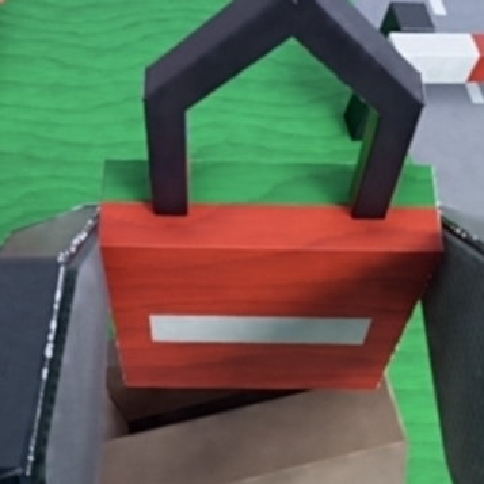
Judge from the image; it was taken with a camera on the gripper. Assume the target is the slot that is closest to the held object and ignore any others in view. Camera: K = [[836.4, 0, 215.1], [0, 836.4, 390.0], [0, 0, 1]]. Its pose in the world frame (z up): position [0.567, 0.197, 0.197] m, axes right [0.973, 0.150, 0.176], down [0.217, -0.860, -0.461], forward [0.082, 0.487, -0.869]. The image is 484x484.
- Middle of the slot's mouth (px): (210, 377)

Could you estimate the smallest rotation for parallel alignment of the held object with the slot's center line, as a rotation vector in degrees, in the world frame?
[1, -11, -1]

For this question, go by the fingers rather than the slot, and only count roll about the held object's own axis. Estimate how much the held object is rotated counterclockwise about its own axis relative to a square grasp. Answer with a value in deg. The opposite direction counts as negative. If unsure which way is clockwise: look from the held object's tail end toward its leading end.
-2
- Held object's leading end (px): (251, 353)

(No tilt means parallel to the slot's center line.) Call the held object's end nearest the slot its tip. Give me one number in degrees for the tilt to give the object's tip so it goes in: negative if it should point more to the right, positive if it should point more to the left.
-10°
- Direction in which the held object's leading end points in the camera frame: [-0.02, 0.40, 0.92]

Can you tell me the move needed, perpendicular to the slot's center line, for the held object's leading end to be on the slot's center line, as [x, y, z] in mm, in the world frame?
[-7.6, 0.0, -2.7]
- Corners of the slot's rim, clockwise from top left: (92, 371), (317, 313), (337, 383), (101, 442)
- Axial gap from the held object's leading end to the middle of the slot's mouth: 9.5 mm
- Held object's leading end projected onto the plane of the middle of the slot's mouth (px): (258, 379)

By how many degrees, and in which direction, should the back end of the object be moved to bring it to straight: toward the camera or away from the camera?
4°, away from the camera

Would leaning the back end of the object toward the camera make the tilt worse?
Yes
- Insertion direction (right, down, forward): [0.17, 0.41, 0.89]

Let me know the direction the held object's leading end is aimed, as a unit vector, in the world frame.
[0.15, 0.10, -0.98]
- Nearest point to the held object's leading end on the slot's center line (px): (200, 351)
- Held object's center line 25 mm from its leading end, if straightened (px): (224, 263)

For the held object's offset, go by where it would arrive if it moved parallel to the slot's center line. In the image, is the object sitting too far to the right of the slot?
Yes

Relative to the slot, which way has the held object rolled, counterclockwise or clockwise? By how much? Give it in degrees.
12° clockwise

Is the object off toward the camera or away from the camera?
toward the camera

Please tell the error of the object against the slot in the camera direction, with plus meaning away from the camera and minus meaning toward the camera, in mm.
-3.4 mm
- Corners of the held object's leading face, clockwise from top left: (129, 317), (371, 320), (377, 391), (125, 387)
